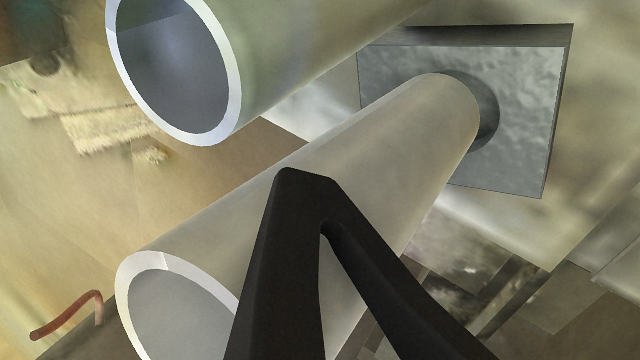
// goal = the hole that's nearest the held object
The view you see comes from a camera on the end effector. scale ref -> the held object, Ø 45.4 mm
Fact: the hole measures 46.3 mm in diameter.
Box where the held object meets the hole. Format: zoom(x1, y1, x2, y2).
zoom(260, 20, 580, 340)
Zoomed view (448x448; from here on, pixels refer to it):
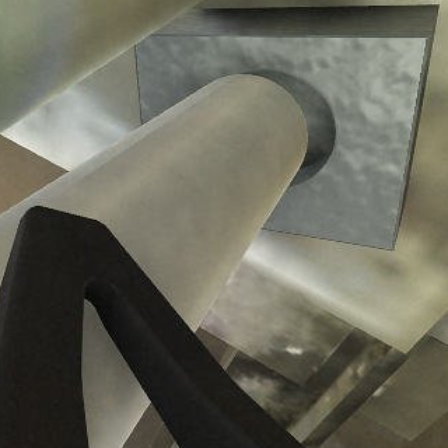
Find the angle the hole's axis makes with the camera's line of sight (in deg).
27
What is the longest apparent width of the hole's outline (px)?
131
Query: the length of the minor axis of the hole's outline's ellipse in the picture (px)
118
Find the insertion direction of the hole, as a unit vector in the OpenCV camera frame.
[0.50, -0.50, 0.70]
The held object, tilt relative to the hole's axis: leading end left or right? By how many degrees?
0 degrees
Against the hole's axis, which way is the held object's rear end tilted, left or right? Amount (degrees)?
0 degrees
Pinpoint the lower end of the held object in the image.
x=241, y=138
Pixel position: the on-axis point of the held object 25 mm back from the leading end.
x=220, y=159
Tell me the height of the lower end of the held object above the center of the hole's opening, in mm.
6.6
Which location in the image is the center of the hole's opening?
x=267, y=131
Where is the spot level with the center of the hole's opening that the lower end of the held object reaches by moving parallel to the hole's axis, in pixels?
x=246, y=131
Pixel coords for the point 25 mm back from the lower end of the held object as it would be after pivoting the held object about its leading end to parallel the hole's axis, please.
x=217, y=168
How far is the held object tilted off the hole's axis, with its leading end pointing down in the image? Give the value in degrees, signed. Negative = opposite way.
8
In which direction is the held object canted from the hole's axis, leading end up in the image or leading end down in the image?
Down
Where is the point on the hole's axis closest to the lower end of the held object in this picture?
x=262, y=139
